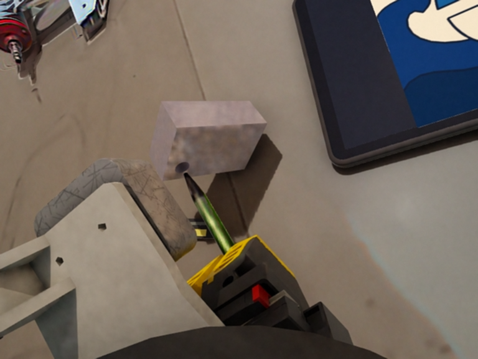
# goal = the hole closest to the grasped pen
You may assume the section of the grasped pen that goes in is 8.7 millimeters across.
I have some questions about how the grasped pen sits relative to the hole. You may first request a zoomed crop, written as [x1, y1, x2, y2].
[150, 120, 250, 220]
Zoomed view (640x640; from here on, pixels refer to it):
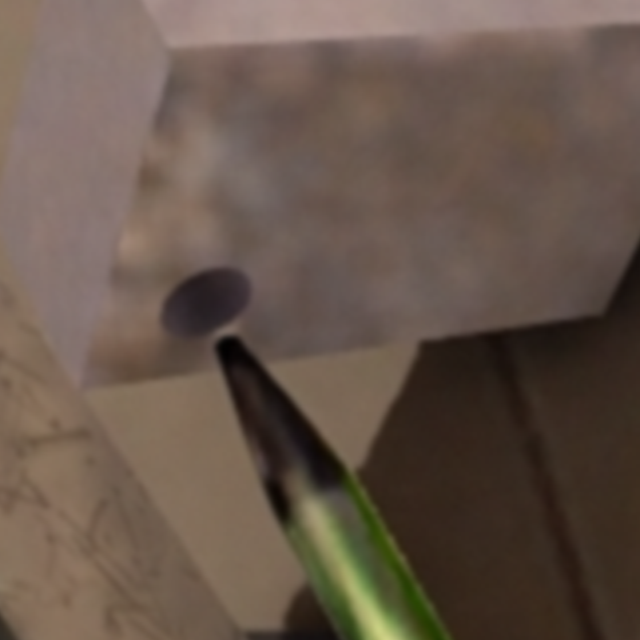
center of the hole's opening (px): (206, 303)
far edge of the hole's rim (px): (220, 329)
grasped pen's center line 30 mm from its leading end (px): (353, 564)
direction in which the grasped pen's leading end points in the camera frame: [-0.51, -0.80, 0.31]
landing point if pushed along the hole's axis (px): (205, 305)
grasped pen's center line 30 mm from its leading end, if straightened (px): (336, 545)
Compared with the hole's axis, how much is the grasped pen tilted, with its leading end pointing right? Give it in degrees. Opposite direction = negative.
-1
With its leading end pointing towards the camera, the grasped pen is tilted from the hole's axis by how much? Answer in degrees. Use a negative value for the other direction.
12
